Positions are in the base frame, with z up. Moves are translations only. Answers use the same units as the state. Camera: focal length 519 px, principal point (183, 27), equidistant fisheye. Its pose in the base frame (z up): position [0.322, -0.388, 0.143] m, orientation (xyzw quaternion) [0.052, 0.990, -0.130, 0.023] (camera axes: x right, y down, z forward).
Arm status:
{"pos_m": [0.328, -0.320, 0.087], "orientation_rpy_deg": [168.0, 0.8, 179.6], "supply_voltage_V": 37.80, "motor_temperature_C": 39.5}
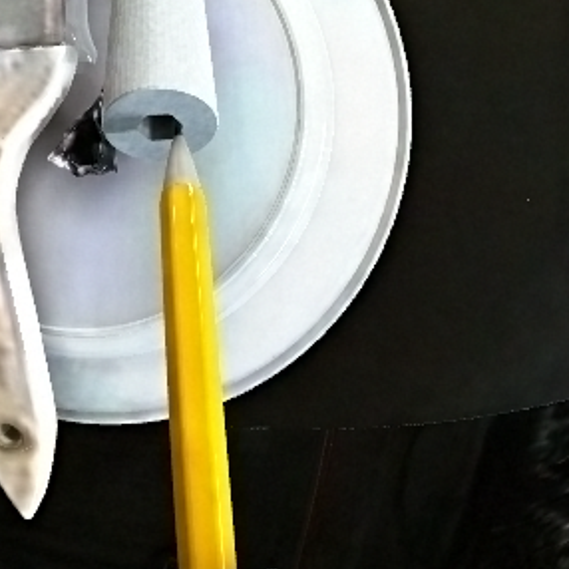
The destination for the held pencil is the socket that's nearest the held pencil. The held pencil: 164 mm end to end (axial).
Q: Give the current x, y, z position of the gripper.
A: [0.328, -0.320, 0.087]

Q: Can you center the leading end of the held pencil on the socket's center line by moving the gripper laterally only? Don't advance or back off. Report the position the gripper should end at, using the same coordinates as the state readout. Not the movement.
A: [0.331, -0.319, 0.086]
